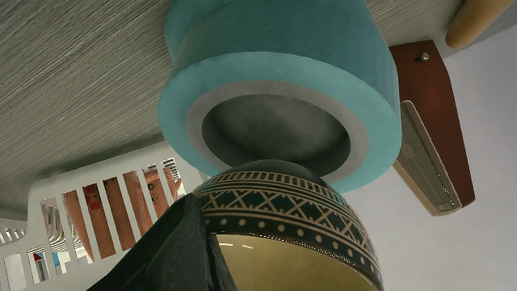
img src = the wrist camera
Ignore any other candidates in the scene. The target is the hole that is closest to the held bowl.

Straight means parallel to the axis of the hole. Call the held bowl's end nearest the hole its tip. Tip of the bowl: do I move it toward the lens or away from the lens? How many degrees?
Toward the lens, 8°

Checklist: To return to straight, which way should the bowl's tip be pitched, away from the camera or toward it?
The tip should be pitched 8° toward the camera.

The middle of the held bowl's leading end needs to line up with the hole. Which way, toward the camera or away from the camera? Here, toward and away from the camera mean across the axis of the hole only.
toward

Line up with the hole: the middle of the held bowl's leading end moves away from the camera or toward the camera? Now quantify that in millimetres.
22.6 mm toward

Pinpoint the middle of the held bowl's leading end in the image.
(278, 188)

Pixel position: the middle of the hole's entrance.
(274, 144)

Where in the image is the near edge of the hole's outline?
(280, 95)

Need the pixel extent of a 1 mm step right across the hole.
1.8

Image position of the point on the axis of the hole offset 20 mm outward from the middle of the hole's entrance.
(269, 175)

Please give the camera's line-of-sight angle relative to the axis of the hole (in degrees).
56

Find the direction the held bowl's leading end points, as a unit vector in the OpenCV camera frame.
[0.17, -0.74, 0.65]

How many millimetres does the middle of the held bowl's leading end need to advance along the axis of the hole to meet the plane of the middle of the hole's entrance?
14.7 mm

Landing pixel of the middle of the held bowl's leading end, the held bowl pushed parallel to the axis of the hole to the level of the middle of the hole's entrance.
(281, 166)
